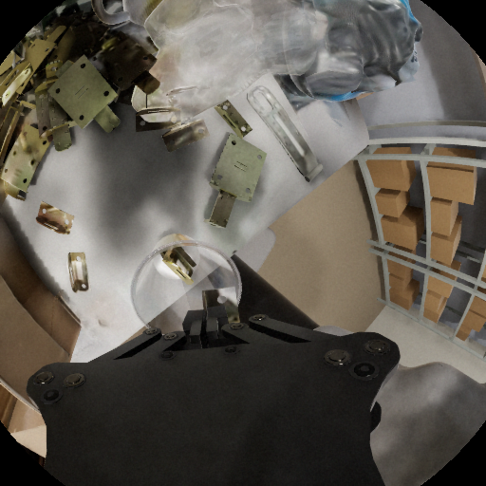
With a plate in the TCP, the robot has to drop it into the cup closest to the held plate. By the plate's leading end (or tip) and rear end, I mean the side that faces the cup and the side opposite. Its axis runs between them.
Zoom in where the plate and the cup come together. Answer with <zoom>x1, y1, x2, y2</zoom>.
<zoom>60, 160, 340, 440</zoom>
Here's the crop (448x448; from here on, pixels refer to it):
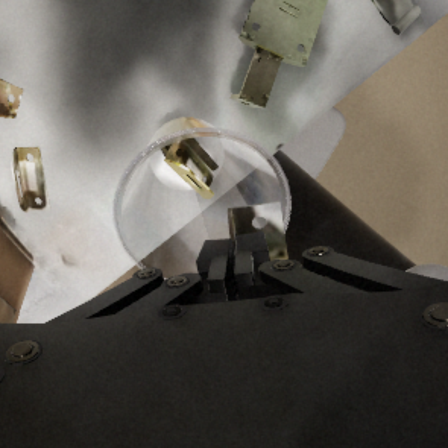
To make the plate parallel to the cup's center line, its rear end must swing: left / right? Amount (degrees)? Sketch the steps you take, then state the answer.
Leading end at (263, 259)
10 mm back along its center line: (265, 274)
If it were straight, that would be at (273, 277)
The difference has a component of 6.1 px left
At about 3.23 px/mm, that's 6.1 / 3.23 = 1.9 mm
Its rear end leans asin(1.9 / 10) = 11° that way, so its leading end points right
Answer: right, 11°
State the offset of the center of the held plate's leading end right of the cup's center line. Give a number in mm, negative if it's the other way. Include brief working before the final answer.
Leading end at (263, 259), cup at (205, 218)
Gap along the axis ≈ 25.0 mm
Pushed straight in, it lands at (243, 222)
Its miss has a component of 33.3 px right
Scale that way ≈ 2.56 px/mm
Offset = 33.3 / 2.56 = 13.0 mm
Answer: 13.0
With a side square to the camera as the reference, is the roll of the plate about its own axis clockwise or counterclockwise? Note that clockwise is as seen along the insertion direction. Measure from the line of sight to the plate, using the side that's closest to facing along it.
counterclockwise
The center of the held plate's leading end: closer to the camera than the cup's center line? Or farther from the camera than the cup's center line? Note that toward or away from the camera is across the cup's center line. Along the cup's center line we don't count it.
farther
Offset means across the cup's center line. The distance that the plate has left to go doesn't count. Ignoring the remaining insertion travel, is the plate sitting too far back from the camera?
Yes.
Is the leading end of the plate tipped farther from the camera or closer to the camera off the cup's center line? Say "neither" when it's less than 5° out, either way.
farther
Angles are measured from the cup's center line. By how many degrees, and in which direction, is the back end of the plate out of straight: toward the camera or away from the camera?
13°, toward the camera
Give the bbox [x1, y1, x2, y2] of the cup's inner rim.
[119, 135, 285, 284]
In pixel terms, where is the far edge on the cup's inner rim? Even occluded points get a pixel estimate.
(233, 277)
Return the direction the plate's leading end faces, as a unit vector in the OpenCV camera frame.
[-0.15, -0.12, 0.98]
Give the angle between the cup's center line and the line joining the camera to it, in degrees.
31°
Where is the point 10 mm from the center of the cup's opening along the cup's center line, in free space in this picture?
(209, 232)
